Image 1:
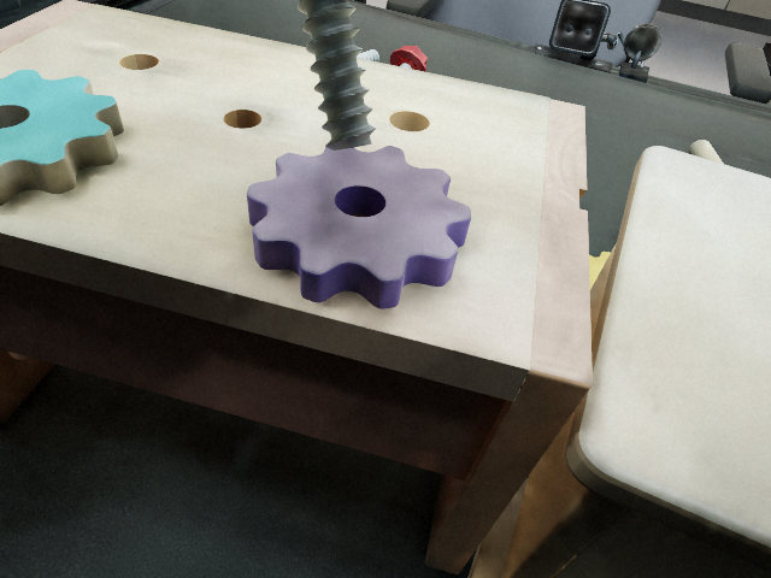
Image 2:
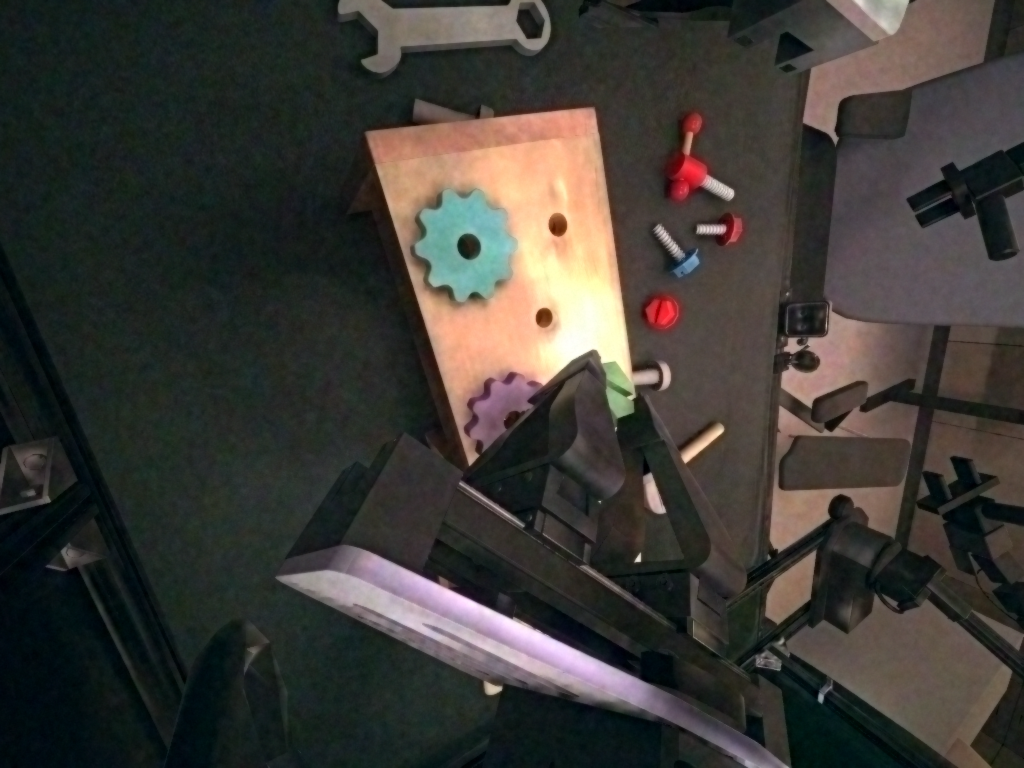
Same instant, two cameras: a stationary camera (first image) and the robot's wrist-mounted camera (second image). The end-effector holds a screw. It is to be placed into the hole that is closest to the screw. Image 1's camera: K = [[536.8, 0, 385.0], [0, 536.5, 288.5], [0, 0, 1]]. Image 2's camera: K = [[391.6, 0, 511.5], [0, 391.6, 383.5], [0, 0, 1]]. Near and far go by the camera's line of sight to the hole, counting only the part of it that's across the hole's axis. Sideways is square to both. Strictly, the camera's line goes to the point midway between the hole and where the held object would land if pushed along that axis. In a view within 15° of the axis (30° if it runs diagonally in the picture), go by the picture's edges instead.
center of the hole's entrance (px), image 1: (360, 200)
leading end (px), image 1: (350, 148)
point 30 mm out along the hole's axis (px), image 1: (370, 76)
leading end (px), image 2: (525, 420)
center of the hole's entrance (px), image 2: (513, 421)
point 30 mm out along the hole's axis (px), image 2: (541, 438)
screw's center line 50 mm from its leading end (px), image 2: (600, 392)
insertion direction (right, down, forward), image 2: [-0.46, -0.19, 0.87]
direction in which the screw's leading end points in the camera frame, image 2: [-0.65, 0.31, 0.70]
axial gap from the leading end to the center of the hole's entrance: 12.3 mm
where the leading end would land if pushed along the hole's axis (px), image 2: (514, 414)
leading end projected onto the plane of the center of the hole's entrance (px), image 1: (347, 193)

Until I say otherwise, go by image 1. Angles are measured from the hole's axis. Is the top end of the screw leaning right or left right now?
Left

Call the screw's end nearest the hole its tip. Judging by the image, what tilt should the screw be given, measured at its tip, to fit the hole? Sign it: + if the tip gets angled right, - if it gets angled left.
-15°

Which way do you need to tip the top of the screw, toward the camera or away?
toward

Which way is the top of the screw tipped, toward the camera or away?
away

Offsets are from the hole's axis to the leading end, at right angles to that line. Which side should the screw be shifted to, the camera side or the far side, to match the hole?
The camera side, 2.4 mm.

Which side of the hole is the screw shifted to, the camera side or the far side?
The far side, 2.4 mm.
